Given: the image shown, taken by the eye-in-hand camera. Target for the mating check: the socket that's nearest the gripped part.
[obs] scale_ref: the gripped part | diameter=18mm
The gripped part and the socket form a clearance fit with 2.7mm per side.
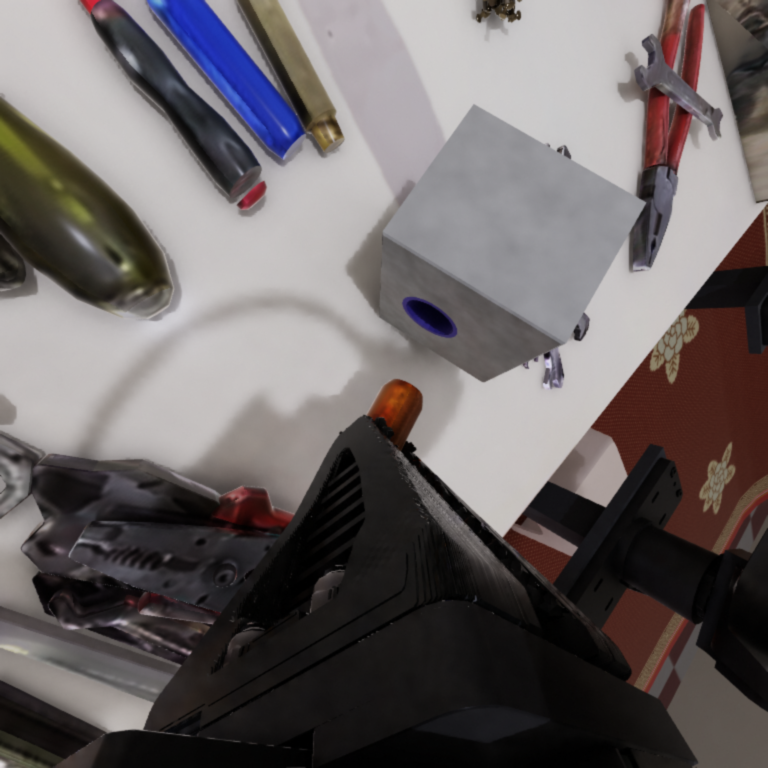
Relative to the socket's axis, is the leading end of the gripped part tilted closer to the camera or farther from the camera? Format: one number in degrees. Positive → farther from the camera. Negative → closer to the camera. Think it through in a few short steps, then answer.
If it were straight, the gripped part would be seen about 80° from end-on
It's seen about 67° from end-on
Its back end leans 80 - 67 = 13° closer to the camera, so its leading end points farther from the camera
Answer: 13

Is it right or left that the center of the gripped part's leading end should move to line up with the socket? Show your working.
Leading end at [405, 390], socket at [429, 318]
Gap along the axis ≈ 32.7 mm
Pushed straight in, it lands at [449, 321]
Its miss has a component of 19.0 px right
Scale that way ≈ 2.44 px/mm
Offset = 19.0 / 2.44 = 7.8 mm
Answer: left

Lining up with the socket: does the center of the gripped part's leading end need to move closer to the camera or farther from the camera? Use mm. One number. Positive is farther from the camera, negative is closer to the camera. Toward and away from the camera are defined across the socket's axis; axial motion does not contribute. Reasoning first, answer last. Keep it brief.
Leading end at [405, 390], socket at [429, 318]
Gap along the axis ≈ 32.7 mm
Pushed straight in, it lands at [449, 321]
Its miss has a component of 8.3 px closer to the camera
Scale that way ≈ 0.97 px/mm
Offset = 8.3 / 0.97 = 8.6 mm
Answer: 8.6

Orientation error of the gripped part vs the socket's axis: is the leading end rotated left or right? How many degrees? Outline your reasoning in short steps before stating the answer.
Leading end at [405, 390]
10 mm back along its center line: [394, 412]
If it were straight, that would be at [391, 412]
The difference has a component of 1.9 px right
At about 2.68 px/mm, that's 1.9 / 2.68 = 0.7 mm
Its back end leans asin(0.7 / 10) = 4° that way, so its leading end points left
Answer: 4° left

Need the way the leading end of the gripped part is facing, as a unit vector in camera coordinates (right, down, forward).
[0.45, -0.81, 0.38]

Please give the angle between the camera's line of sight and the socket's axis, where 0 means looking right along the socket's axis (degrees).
68

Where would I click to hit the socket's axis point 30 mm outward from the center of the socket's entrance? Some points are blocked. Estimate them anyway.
[390, 376]
